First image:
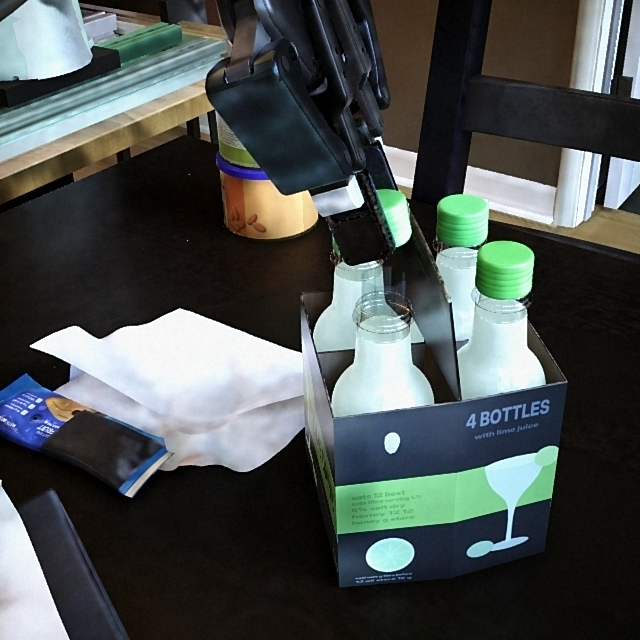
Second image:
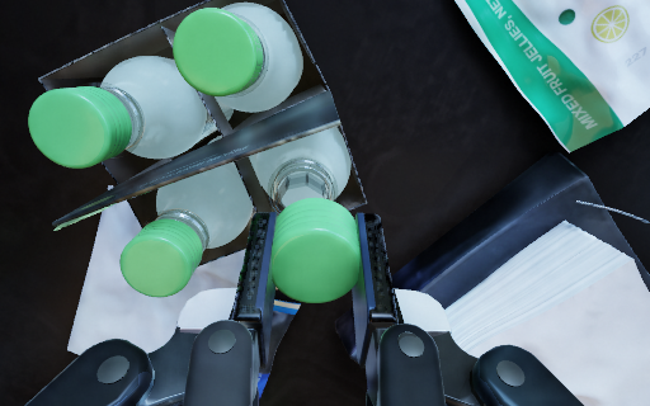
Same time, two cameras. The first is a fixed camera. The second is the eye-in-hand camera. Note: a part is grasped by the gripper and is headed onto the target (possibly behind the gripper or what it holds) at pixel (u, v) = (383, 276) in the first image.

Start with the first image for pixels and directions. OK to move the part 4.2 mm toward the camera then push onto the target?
Not yet. That move goes the wrong way. Swing the part's rear end 9° right and 3° toward the camera, pivoting on its leading end. Shift the part 4.2 mm away from the camera. Then push it straight on.
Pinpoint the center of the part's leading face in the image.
(381, 239)
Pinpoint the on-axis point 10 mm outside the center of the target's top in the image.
(383, 256)
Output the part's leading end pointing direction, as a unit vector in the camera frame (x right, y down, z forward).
[0.19, 0.86, 0.48]
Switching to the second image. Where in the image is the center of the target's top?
(302, 209)
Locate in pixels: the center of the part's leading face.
(315, 233)
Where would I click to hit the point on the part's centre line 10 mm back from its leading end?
(315, 252)
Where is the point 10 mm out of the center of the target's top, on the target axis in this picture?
(301, 219)
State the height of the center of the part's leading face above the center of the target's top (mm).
20.5
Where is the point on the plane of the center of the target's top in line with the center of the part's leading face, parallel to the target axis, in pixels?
(314, 210)
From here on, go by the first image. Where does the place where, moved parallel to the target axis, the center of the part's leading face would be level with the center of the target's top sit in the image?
(381, 281)
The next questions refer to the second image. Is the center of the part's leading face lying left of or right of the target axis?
right
